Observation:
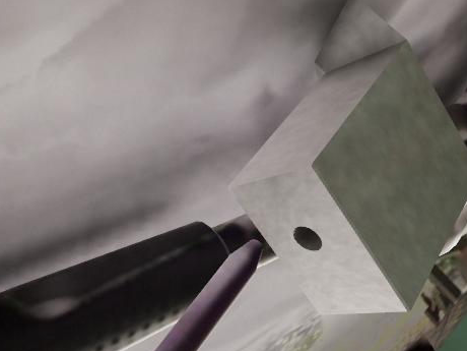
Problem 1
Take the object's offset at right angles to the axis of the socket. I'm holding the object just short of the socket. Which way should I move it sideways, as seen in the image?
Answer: Right.
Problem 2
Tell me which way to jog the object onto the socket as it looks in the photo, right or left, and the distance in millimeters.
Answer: Right, 7.4 millimeters
